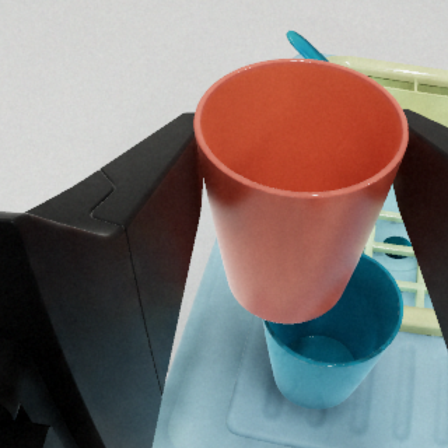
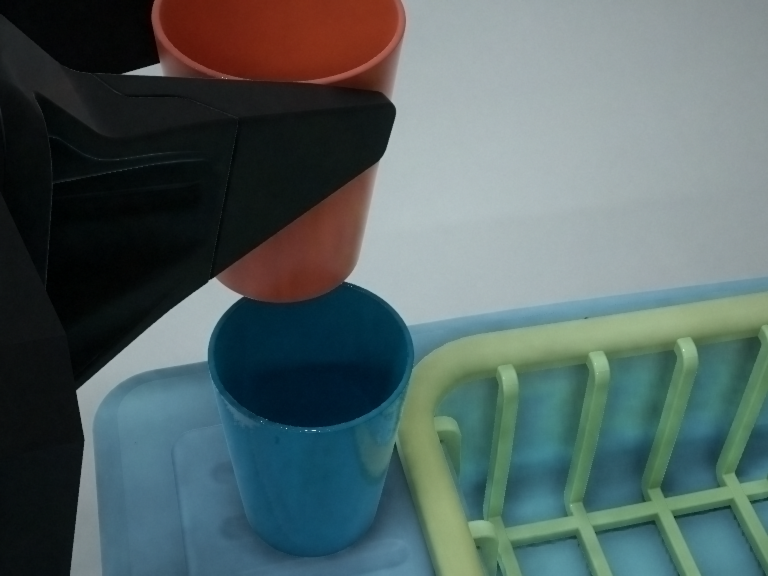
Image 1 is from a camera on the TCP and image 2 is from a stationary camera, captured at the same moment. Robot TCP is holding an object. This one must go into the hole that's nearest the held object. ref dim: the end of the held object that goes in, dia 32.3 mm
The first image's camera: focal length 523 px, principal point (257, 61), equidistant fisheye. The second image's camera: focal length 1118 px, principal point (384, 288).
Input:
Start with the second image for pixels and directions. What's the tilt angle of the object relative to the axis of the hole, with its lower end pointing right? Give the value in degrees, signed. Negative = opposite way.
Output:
-0.9
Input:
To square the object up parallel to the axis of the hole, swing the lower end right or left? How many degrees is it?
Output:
right, 0.9 degrees
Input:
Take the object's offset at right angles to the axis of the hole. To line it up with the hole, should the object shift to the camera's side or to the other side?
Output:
the camera's side
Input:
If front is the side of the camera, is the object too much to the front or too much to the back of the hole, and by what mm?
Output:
Too much to the back, 12.6 mm.
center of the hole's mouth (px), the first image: (333, 302)
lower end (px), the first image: (286, 273)
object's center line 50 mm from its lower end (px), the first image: (301, 128)
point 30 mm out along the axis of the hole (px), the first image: (346, 241)
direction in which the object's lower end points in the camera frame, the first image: [-0.02, 0.84, 0.55]
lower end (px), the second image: (281, 247)
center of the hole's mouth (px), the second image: (311, 349)
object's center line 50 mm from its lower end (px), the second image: (280, 27)
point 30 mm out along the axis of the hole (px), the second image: (310, 238)
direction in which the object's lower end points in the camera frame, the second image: [-0.06, 0.69, 0.72]
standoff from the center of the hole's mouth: 15.9 mm
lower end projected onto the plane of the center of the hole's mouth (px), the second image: (283, 303)
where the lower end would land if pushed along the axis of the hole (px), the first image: (284, 303)
